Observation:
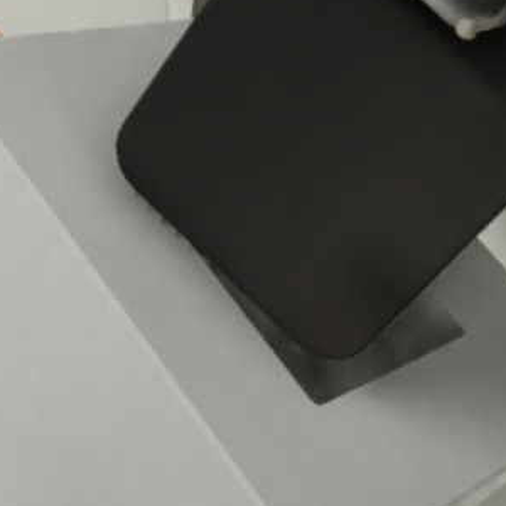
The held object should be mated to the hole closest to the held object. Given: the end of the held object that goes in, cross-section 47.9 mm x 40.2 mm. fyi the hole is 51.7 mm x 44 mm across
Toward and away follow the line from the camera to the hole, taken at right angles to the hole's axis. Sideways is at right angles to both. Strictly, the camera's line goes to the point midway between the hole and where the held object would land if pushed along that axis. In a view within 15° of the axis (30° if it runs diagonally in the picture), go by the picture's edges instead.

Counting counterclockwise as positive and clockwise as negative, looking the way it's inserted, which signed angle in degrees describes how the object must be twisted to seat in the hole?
-14°
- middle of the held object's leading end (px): (269, 219)
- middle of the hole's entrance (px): (294, 240)
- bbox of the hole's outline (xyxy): [111, 110, 467, 408]
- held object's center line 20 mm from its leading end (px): (343, 133)
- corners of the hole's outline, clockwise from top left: (111, 141), (276, 110), (467, 334), (316, 408)
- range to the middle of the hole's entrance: 20.6 cm
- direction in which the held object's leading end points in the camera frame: [-0.45, 0.66, 0.60]
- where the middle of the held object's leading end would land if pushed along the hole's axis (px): (262, 227)
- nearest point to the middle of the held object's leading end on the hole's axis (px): (301, 231)
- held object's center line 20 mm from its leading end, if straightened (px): (343, 133)
